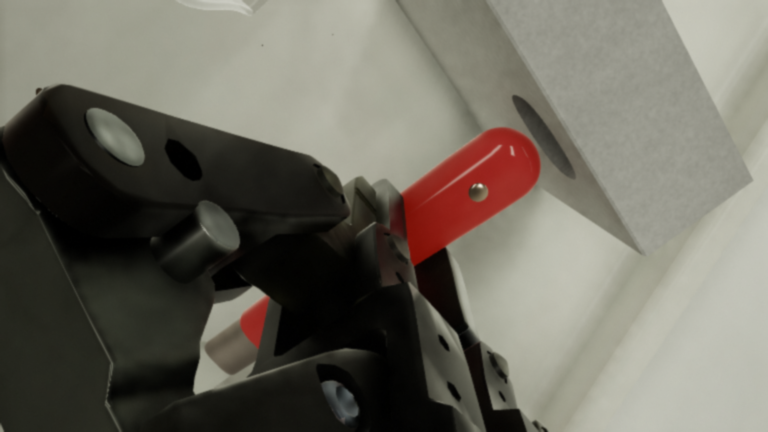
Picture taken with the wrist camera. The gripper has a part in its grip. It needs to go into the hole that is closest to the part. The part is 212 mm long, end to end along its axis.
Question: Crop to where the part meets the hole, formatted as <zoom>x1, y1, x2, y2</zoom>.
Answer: <zoom>340, 30, 590, 280</zoom>
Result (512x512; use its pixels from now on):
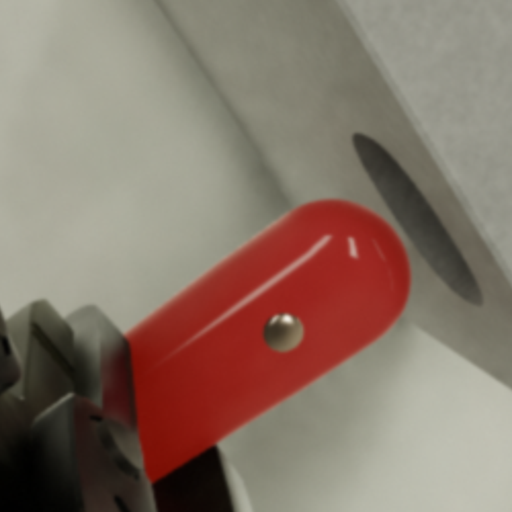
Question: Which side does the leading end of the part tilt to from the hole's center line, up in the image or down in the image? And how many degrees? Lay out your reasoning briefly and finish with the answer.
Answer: Leading end at (396, 232)
30 mm back along its center line: (182, 379)
If it were straight, that would be at (184, 389)
The difference has a component of 9.6 px up in the image
At about 8.51 px/mm, that's 9.6 / 8.51 = 1.1 mm
Its back end leans asin(1.1 / 30) = 2° that way, so its leading end points down in the image
Final answer: Down, 2°
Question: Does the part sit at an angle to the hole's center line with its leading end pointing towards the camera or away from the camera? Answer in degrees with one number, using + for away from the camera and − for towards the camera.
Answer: -10
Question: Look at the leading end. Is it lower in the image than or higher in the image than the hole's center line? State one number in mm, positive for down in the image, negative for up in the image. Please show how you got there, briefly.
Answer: Leading end at (396, 232), hole at (417, 220)
Gap along the axis ≈ 2.6 mm
Pushed straight in, it lands at (415, 219)
Its miss has a component of 2.0 px up in the image
Scale that way ≈ 8.8 px/mm
Offset = 2.0 / 8.8 = 0.2 mm
Final answer: -0.2
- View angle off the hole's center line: 78°
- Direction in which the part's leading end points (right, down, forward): [0.80, -0.56, -0.24]
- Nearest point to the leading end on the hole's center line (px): (398, 234)
